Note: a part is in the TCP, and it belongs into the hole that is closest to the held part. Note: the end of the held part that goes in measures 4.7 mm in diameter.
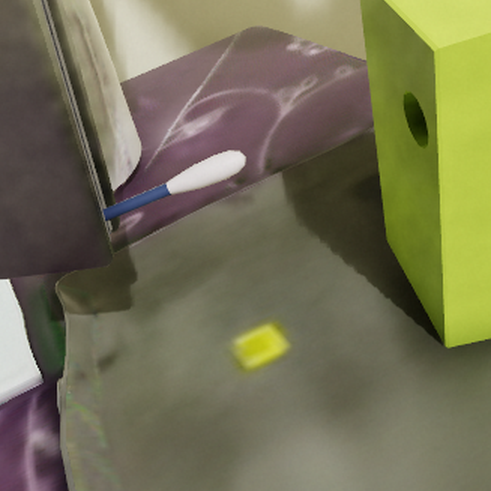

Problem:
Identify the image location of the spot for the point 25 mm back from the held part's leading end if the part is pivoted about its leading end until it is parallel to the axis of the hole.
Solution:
(111, 195)

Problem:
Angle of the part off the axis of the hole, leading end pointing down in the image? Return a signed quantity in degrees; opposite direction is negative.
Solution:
-7

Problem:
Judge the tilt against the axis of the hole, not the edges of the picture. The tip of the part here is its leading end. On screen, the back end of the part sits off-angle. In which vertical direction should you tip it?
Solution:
Up

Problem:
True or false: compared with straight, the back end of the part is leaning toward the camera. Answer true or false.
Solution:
false

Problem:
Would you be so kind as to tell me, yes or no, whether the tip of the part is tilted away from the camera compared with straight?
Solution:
No

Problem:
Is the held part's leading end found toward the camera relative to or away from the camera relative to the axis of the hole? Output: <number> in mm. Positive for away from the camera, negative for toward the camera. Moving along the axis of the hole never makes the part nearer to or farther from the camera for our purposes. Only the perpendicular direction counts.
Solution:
-0.9

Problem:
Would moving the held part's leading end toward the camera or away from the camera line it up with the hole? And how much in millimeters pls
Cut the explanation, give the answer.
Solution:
Away, 0.9 mm

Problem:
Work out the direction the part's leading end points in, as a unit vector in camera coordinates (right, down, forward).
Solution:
[0.86, -0.39, -0.33]

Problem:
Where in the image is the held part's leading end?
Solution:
(245, 156)

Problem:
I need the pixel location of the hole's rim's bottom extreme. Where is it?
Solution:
(424, 148)

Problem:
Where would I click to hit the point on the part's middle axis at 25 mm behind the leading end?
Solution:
(122, 208)

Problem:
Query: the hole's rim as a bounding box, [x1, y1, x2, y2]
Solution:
[403, 91, 428, 147]

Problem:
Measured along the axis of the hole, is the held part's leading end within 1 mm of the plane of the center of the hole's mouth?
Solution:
No

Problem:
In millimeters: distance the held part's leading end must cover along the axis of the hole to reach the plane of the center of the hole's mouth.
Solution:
28.7 mm

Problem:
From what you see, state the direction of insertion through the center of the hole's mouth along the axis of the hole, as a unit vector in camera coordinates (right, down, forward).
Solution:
[0.94, -0.28, -0.19]

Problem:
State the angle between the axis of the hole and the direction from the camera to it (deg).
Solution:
74°

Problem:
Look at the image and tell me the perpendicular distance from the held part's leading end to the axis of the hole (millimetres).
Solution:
2.2 mm
